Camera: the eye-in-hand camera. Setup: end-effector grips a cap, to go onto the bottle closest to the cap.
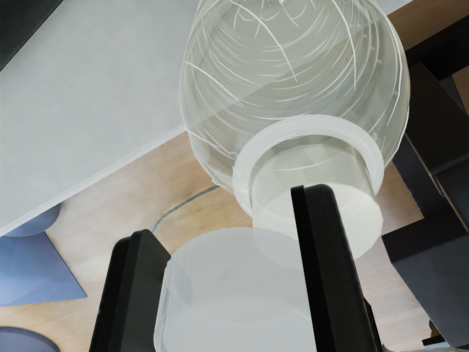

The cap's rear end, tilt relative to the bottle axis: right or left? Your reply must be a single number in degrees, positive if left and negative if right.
0
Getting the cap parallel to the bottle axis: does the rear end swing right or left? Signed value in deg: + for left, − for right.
0
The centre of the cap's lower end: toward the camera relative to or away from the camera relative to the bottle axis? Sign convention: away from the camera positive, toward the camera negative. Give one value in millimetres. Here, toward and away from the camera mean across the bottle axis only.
4.7
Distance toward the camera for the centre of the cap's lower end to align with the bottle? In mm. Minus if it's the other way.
4.7
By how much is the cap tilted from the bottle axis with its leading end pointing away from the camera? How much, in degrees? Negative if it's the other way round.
2
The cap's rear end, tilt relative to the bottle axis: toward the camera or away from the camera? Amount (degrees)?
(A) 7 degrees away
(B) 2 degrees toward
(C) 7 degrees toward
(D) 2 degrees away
B
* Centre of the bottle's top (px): [317, 231]
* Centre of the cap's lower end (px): [243, 282]
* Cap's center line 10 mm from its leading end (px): [243, 332]
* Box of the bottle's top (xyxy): [253, 183, 383, 271]
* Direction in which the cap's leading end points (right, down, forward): [0.02, -0.61, 0.80]
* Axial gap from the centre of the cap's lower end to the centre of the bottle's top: 6.8 mm
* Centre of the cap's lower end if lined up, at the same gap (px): [322, 260]
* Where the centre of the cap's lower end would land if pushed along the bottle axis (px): [243, 253]
